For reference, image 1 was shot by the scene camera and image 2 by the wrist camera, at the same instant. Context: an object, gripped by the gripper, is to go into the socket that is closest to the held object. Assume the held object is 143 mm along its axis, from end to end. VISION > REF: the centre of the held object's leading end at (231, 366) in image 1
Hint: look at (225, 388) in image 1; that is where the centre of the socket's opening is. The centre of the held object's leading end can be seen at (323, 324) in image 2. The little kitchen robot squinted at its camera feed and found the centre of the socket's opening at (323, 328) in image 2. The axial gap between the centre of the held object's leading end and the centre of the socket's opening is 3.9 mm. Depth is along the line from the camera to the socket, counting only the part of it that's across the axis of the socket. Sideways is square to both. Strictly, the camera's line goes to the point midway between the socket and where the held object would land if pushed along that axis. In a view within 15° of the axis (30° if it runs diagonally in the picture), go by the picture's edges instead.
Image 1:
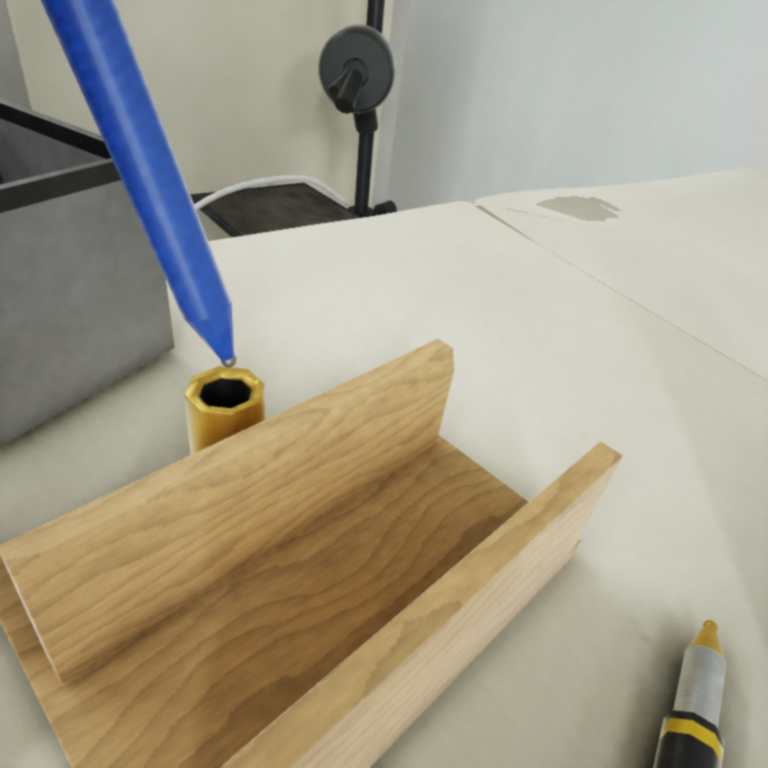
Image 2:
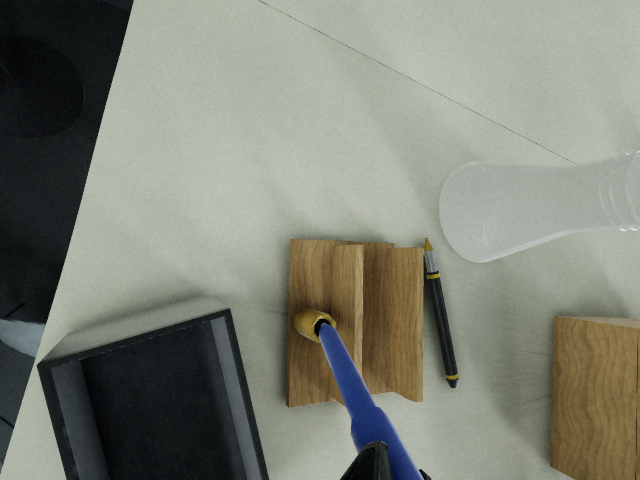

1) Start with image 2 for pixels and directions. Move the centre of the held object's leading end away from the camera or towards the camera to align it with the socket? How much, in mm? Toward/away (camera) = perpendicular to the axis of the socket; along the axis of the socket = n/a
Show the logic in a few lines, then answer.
Image 2: leading end at (323, 324), socket at (323, 328)
Image 1: leading end at (231, 366), socket at (225, 388)
Let g be the gap along the axis, d the offset away from image 2's camera, and s the offset downward in image 2
s ≈ -2.0 mm
In image 2 it looks -0.8 mm out along the axis: 0.46 g + 0.89 d + 0.01 s = -0.8
In image 1 it looks 5.1 mm out along the axis: 0.78 g - 0.62 d - 0.09 s = 5.1
Solving: g = 4.0 mm, d = -2.9 mm
Answer: 2.9 mm away
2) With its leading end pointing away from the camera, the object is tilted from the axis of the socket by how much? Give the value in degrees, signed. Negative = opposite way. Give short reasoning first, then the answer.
Leading end at (323, 324)
50 mm back along its center line: (340, 362)
If it were straight, that would be at (368, 341)
The difference has a component of 15.9 px towards the camera
At about 1.78 px/mm, that's 15.9 / 1.78 = 8.9 mm
Its tail end leans asin(8.9 / 50) = 10° that way, so its leading end points away from the camera
Answer: 10
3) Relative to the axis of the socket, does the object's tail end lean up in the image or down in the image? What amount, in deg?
16° down
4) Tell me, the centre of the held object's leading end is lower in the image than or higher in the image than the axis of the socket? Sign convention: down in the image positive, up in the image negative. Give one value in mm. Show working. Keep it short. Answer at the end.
Leading end at (323, 324), socket at (323, 328)
Gap along the axis ≈ 3.9 mm
Pushed straight in, it lands at (320, 323)
Its miss has a component of 3.4 px up in the image
Scale that way ≈ 1.67 px/mm
Offset = 3.4 / 1.67 = 2.0 mm
Answer: -2.0
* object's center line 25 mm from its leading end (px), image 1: (189, 266)
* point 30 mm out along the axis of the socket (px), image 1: (218, 271)
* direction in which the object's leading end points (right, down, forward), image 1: [0.20, 0.81, 0.55]
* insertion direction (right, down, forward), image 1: [-0.12, 0.78, 0.61]
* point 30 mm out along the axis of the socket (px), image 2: (347, 338)
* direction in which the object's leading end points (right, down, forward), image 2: [-0.16, -0.14, 0.98]
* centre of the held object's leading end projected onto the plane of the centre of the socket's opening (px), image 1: (232, 379)
